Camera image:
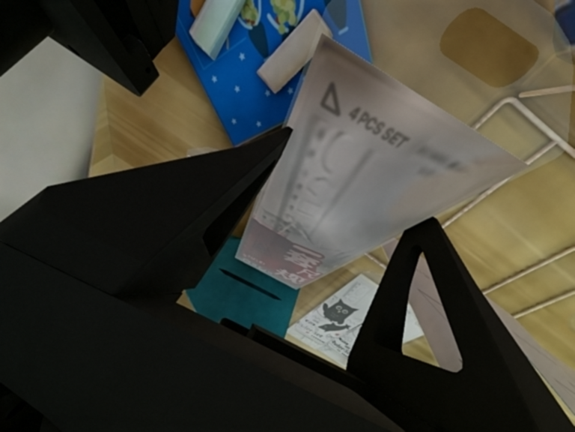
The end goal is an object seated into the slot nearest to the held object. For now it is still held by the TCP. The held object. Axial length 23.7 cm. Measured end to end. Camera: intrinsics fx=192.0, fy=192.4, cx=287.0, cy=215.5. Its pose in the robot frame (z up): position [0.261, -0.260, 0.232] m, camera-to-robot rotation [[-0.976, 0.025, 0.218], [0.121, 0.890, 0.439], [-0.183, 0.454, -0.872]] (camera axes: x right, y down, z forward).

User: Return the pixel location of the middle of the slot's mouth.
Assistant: [250, 284]
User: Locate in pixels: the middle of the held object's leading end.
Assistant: [265, 273]
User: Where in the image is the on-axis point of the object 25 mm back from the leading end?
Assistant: [271, 268]
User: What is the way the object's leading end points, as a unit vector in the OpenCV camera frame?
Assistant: [-0.33, 0.49, 0.81]
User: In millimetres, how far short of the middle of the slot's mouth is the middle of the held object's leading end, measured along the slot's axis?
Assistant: Hard to tell at this size: roughly 0 to 15 mm. A closer look would help.
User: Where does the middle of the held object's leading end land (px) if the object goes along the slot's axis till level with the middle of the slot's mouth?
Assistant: [263, 276]
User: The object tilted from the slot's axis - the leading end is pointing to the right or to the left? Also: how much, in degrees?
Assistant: 1° right
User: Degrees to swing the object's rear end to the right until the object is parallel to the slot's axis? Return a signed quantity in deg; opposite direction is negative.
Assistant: 1
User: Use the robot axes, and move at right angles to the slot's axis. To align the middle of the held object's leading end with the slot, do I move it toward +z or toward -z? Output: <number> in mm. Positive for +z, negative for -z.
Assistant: 15.4
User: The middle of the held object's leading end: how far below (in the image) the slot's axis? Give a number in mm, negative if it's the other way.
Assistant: -11.8
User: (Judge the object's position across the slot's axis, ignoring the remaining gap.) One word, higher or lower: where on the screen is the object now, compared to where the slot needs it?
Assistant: higher
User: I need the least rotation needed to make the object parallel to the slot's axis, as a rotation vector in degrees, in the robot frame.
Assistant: [3, -2, 0]
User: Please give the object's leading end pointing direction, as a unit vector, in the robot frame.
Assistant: [0.51, 0.75, -0.42]
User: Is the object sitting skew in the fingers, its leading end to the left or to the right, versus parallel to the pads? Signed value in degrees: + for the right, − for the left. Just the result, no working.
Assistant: 2
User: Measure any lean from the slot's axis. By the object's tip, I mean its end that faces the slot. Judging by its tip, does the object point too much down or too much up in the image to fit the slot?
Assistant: up
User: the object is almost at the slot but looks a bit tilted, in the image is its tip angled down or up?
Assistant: its tip is angled up.
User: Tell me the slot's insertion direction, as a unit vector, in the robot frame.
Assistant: [0.51, 0.77, -0.37]
